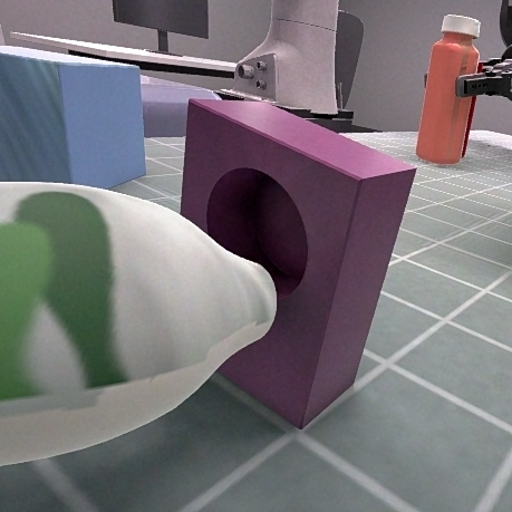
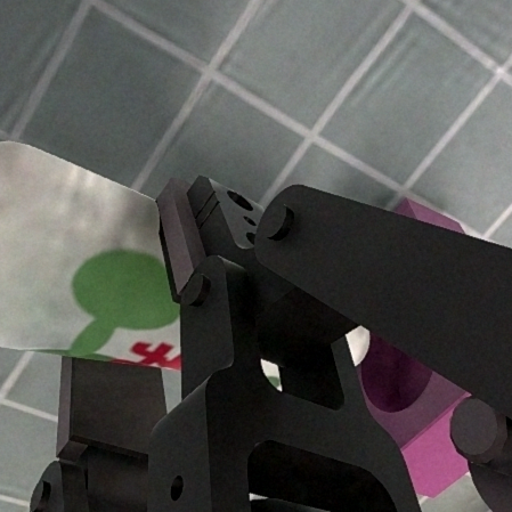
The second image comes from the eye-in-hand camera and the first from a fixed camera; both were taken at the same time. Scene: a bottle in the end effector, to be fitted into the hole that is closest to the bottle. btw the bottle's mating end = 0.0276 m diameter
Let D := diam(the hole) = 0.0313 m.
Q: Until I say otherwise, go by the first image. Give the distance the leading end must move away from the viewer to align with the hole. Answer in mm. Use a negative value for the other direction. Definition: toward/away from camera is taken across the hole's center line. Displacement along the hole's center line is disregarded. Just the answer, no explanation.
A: 0.6
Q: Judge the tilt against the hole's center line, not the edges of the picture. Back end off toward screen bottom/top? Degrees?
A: Toward screen top, 16.9°
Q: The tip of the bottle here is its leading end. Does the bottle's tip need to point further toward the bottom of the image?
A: No
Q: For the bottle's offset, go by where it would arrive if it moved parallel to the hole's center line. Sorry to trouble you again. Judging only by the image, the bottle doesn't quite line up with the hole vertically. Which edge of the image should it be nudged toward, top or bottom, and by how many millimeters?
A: Top, 13.3 mm
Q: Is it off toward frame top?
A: No
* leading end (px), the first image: (251, 301)
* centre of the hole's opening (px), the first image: (254, 236)
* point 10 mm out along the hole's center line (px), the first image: (217, 247)
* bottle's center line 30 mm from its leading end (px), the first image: (92, 312)
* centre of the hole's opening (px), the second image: (396, 354)
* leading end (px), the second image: (347, 339)
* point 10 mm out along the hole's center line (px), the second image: (367, 344)
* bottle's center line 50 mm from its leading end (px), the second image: (220, 303)
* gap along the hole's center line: 7.6 mm
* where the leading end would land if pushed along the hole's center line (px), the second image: (368, 347)
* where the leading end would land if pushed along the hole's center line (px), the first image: (277, 289)
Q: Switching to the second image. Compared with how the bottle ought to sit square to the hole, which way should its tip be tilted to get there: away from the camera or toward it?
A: Toward it
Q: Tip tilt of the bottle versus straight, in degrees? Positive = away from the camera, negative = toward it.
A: +17.0°
